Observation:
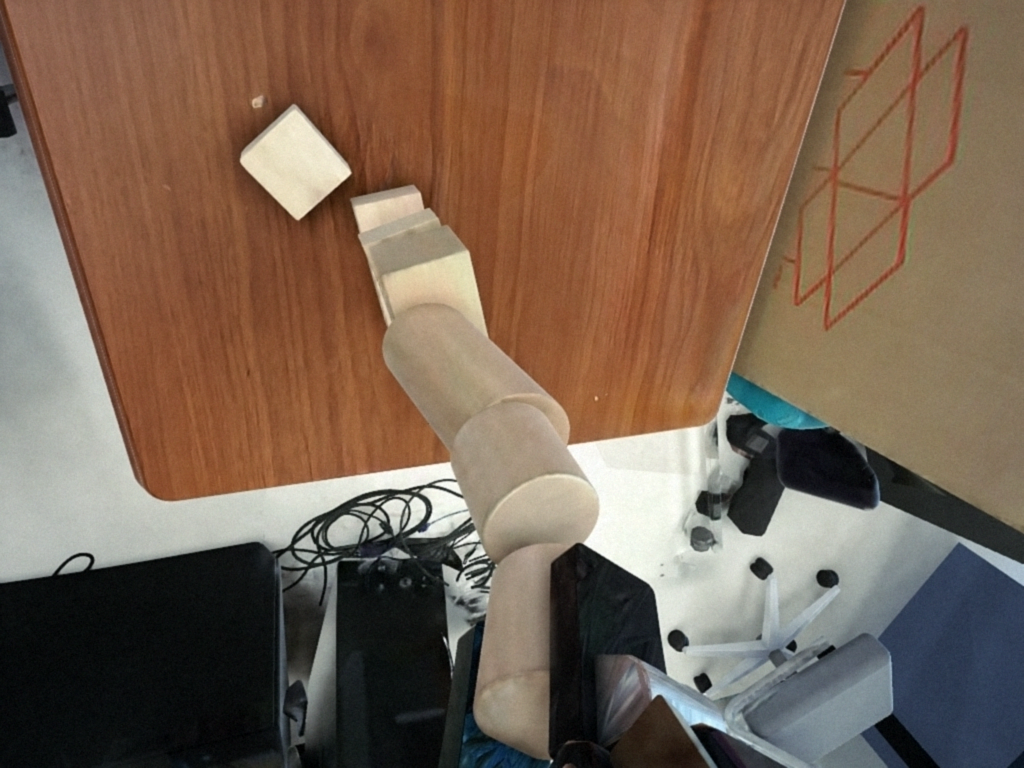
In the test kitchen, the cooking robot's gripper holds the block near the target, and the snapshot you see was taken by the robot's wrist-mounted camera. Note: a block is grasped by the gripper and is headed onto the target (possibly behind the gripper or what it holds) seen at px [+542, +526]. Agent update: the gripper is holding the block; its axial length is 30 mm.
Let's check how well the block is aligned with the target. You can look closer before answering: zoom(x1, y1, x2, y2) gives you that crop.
zoom(400, 450, 670, 720)
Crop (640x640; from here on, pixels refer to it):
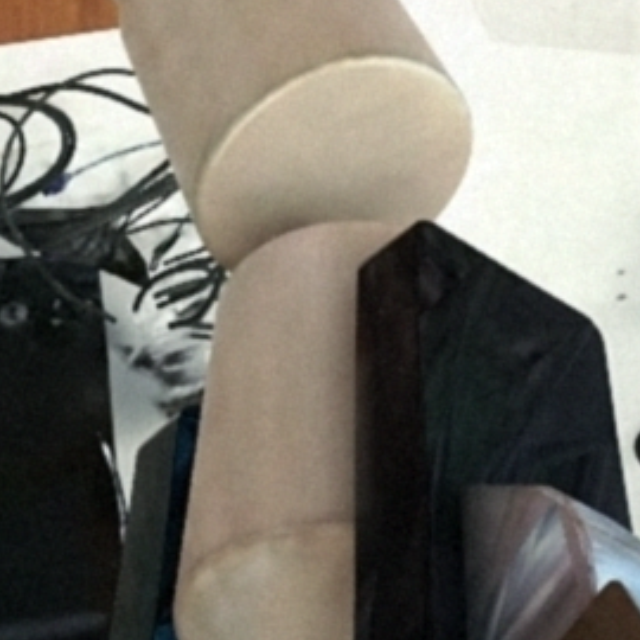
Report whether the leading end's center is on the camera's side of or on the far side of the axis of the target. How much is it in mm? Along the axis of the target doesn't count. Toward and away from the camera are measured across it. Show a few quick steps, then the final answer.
Leading end at x=367, y=324, target at x=338, y=181
Gap along the axis ≈ 8.0 mm
Pushed straight on, it lands at x=337, y=262
Its miss has a component of 70.5 px away from the camera
Scale that way ≈ 6.7 px/mm
Offset = 70.5 / 6.7 = 10.5 mm
=> 10.5 mm to the far side
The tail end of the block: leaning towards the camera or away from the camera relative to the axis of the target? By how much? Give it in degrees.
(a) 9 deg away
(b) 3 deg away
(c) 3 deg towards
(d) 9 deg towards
d
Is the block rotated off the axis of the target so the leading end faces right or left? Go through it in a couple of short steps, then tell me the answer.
Leading end at x=367, y=324
10 mm back along its center line: x=364, y=417
If it were straight, that would be at x=410, y=412
The difference has a component of 42.7 px left
At about 11.37 px/mm, that's 42.7 / 11.37 = 3.8 mm
Its tail end leans asin(3.8 / 10) = 22° that way, so its leading end points right
=> right
